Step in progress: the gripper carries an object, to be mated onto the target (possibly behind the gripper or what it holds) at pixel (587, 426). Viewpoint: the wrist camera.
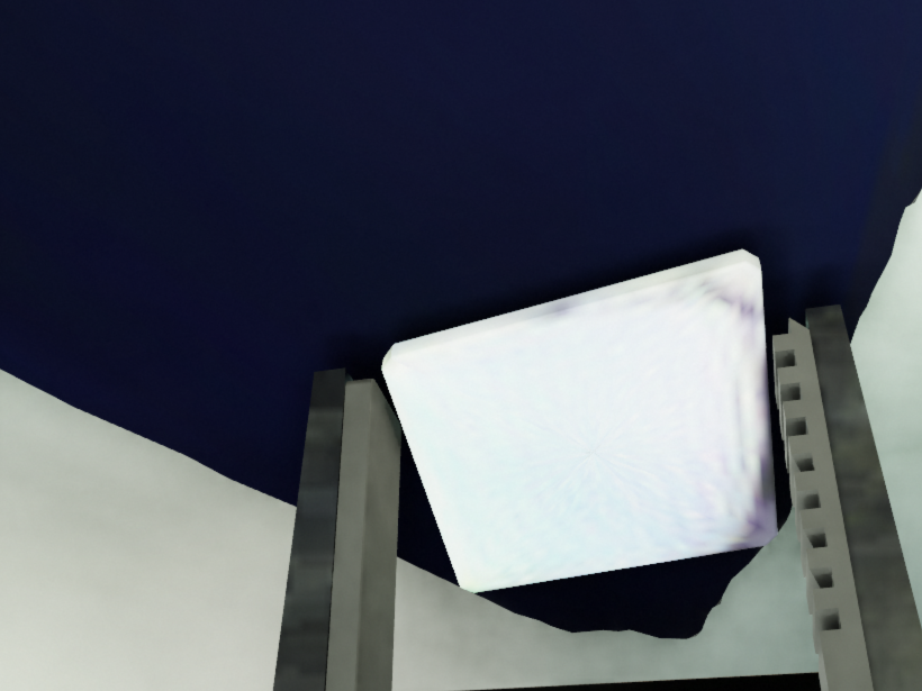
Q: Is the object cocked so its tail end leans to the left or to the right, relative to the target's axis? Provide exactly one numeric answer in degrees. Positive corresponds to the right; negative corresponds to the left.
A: 0.4
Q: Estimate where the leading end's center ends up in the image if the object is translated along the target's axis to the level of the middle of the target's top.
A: (594, 412)
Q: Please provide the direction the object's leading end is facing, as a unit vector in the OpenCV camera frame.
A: [-0.01, -0.61, 0.80]
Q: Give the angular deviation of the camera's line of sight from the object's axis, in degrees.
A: 40.6 degrees
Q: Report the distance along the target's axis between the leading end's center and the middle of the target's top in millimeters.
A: 3.0 mm
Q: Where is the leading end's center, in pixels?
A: (594, 429)
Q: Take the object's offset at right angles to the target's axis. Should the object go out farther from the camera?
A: Yes
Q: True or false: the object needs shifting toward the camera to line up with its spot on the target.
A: False
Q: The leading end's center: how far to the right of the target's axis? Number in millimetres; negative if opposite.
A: 0.9
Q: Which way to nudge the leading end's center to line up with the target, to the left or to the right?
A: Left
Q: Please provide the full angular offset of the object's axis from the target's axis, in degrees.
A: 0.5 degrees
